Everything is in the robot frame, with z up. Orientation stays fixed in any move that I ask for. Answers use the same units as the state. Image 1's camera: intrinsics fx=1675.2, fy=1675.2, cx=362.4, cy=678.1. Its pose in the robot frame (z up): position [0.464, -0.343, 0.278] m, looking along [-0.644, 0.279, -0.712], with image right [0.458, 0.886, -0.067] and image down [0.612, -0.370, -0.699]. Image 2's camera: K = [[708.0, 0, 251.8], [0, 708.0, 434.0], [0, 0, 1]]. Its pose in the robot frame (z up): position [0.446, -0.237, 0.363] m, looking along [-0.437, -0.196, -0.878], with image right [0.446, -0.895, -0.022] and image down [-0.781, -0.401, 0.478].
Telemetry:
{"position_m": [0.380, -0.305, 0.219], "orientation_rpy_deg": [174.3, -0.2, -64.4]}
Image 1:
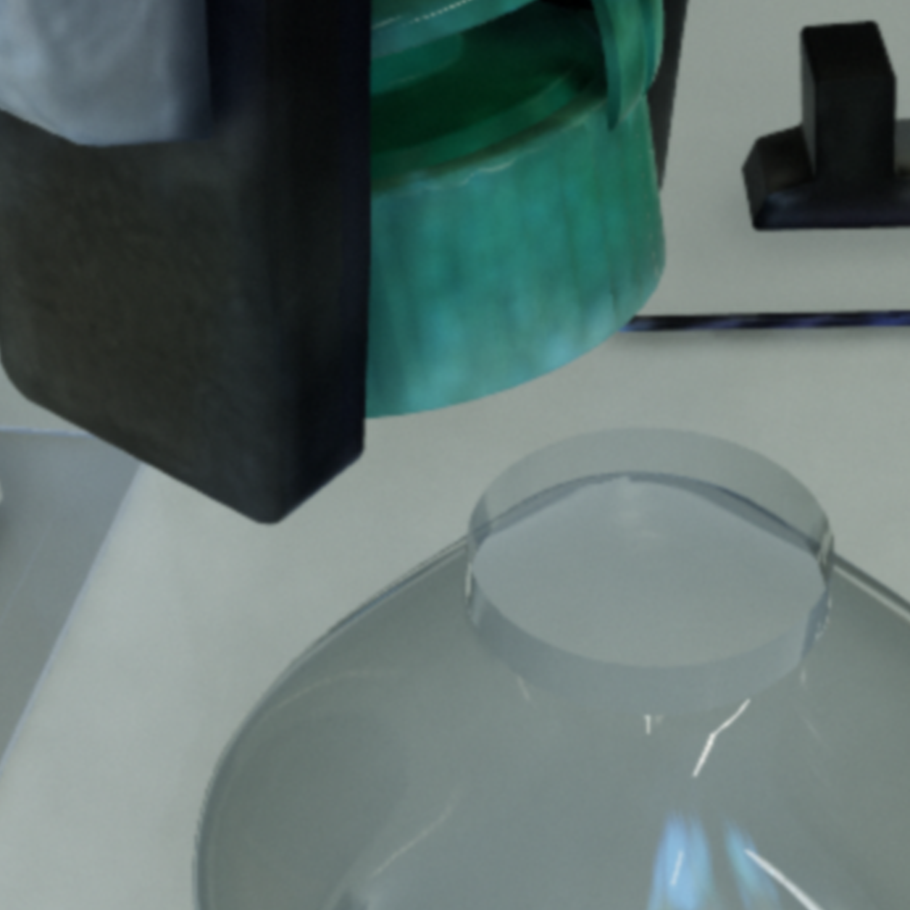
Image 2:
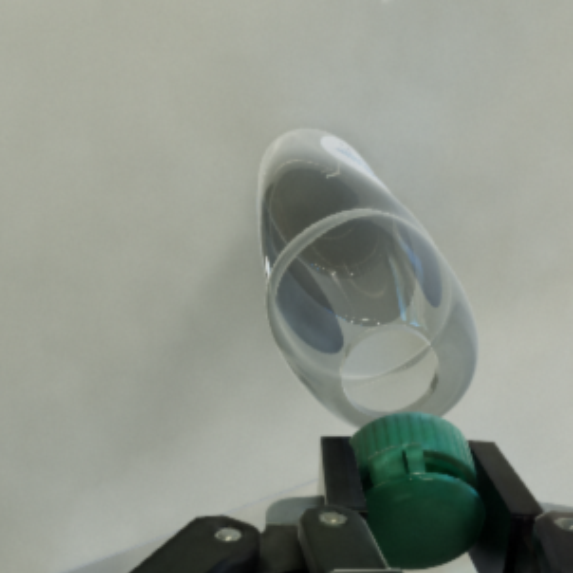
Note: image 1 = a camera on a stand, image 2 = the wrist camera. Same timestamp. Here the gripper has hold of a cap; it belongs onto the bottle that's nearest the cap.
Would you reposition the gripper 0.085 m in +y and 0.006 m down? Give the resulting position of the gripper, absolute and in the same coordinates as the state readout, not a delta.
[0.380, -0.220, 0.213]
